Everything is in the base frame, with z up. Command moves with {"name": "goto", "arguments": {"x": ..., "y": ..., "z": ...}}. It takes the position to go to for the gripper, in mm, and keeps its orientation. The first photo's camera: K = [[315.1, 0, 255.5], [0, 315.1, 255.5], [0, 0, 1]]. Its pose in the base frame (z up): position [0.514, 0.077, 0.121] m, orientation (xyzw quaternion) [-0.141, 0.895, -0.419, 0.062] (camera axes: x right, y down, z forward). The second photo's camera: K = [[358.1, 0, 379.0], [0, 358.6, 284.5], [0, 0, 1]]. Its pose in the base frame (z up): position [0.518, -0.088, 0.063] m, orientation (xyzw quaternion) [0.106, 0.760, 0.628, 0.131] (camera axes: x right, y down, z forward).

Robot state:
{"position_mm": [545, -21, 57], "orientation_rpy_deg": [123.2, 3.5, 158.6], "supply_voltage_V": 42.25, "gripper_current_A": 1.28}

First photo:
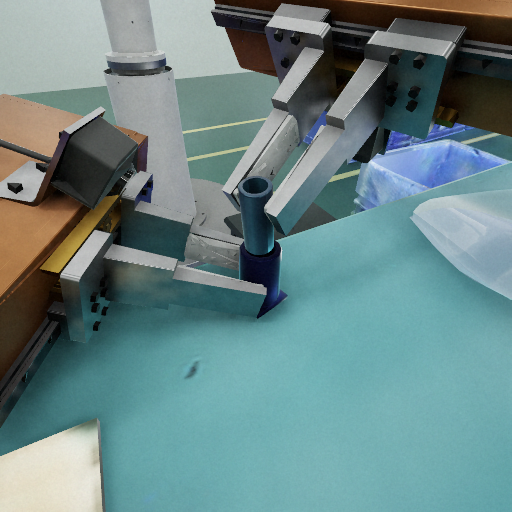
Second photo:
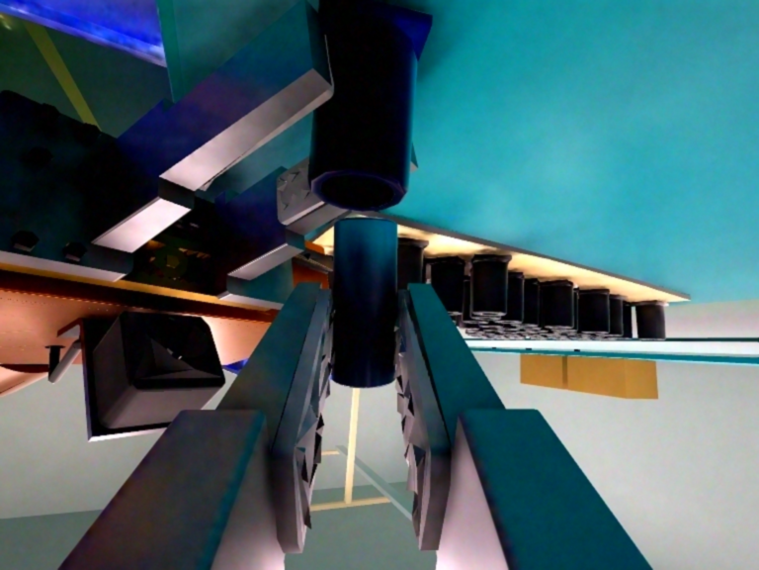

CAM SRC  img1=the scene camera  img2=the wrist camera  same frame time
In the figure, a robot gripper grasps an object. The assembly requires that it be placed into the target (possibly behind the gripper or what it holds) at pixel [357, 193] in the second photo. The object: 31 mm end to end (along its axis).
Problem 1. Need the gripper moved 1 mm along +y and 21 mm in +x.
{"name": "goto", "arguments": {"x": 566, "y": -20, "z": 57}}

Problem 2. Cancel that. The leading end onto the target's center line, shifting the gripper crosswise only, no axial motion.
{"name": "goto", "arguments": {"x": 546, "y": -25, "z": 57}}
